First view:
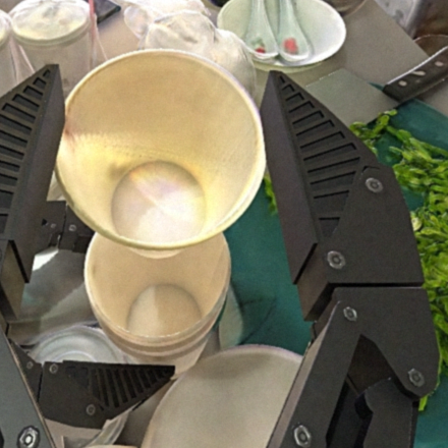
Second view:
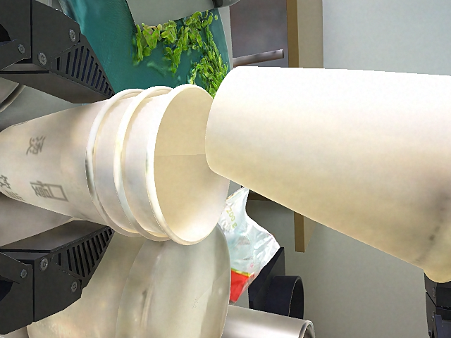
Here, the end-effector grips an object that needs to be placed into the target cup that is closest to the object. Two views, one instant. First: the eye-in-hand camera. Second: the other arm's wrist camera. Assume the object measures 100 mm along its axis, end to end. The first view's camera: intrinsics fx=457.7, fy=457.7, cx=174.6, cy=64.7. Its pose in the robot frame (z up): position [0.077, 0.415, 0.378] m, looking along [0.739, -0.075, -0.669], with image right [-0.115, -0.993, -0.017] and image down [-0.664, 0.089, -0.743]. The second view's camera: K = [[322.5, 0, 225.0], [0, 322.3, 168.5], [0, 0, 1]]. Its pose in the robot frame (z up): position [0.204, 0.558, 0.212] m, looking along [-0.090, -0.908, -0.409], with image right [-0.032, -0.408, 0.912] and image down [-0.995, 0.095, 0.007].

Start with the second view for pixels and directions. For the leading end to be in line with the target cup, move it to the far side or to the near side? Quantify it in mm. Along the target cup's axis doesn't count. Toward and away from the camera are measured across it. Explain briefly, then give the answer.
The second view: leading end at [230, 121], target cup at [199, 165]
The first view: leading end at [158, 208], target cup at [157, 259]
Let g be the gap along the axis, d the offset away from the second view's camera, and s the offset downward in the second view
s ≈ -21.1 mm
In the second view it looks 15.3 mm out along the axis: 0.88 g + 0.48 d + 0.04 s = 15.3
In the first view it looks 3.0 mm across the axis (right is positive): 1.0 d - 0.02 s = 3.0
Solving: g = 16.9 mm, d = 2.6 mm
So: 2.6 mm to the near side
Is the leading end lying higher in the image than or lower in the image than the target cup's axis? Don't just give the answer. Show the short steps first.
Leading end at [230, 121], target cup at [199, 165]
Gap along the axis ≈ 16.8 mm
Pushed straight in, it lands at [200, 123]
Its miss has a component of 41.8 px toward the top of the picture
Scale that way ≈ 1.98 px/mm
Offset = 41.8 / 1.98 = 21.1 mm
So: Higher
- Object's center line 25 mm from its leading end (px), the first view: [158, 195]
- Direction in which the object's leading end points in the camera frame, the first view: [-0.04, 0.53, 0.85]
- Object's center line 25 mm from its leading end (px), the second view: [279, 133]
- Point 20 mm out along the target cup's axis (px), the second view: [235, 165]
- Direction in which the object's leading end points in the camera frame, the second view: [-0.90, -0.28, 0.35]
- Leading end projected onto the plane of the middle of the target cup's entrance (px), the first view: [159, 223]
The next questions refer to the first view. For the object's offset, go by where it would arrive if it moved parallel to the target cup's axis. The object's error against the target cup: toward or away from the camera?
Away
